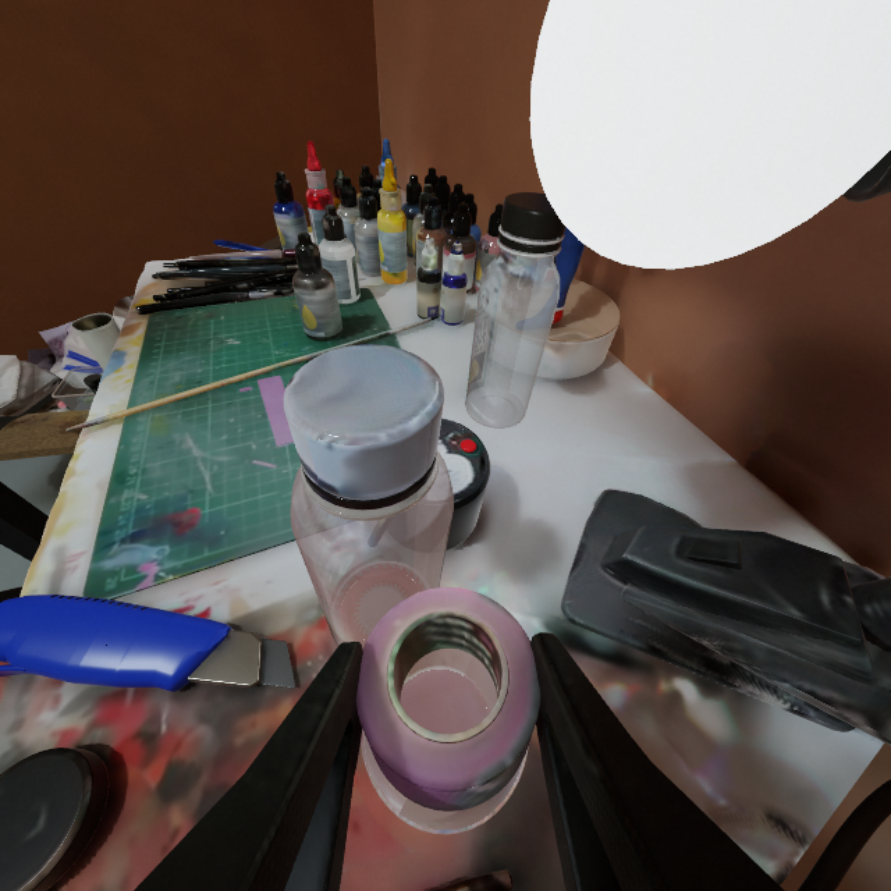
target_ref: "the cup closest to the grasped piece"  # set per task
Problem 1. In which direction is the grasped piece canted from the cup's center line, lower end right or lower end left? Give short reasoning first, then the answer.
Lower end at [448, 698]
10 mm back along its center line: [448, 681]
If it were straight, that would be at [451, 691]
The difference has a component of 2.9 px left
At about 4.13 px/mm, that's 2.9 / 4.13 = 0.7 mm
Its back end leans asin(0.7 / 10) = 4° that way, so its lower end points right
Final answer: right
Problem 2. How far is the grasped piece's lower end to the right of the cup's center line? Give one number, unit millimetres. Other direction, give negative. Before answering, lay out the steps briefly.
Lower end at [448, 698], cup at [445, 712]
Gap along the axis ≈ 32.6 mm
Pushed straight in, it lands at [442, 714]
Its miss has a component of 2.8 px left
Scale that way ≈ 3.07 px/mm
Offset = 2.8 / 3.07 = 0.9 mm
Final answer: -0.9
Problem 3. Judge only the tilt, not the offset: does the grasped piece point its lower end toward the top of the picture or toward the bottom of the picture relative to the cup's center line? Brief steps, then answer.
Lower end at [448, 698]
10 mm back along its center line: [448, 681]
If it were straight, that would be at [451, 691]
The difference has a component of 10.1 px toward the top of the picture
At about 4.87 px/mm, that's 10.1 / 4.87 = 2.1 mm
Its back end leans asin(2.1 / 10) = 12° that way, so its lower end points toward the bottom of the picture
Final answer: down
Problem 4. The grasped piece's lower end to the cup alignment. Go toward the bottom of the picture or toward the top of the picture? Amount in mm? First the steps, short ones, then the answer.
Lower end at [448, 698], cup at [445, 712]
Gap along the axis ≈ 32.6 mm
Pushed straight in, it lands at [442, 714]
Its miss has a component of 1.9 px toward the bottom of the picture
Scale that way ≈ 3.77 px/mm
Offset = 1.9 / 3.77 = 0.5 mm
Final answer: 0.5 mm up
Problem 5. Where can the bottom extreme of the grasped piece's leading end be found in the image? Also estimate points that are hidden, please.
[449, 812]
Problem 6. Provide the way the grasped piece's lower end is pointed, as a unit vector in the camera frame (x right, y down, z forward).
[0.02, 0.81, 0.59]
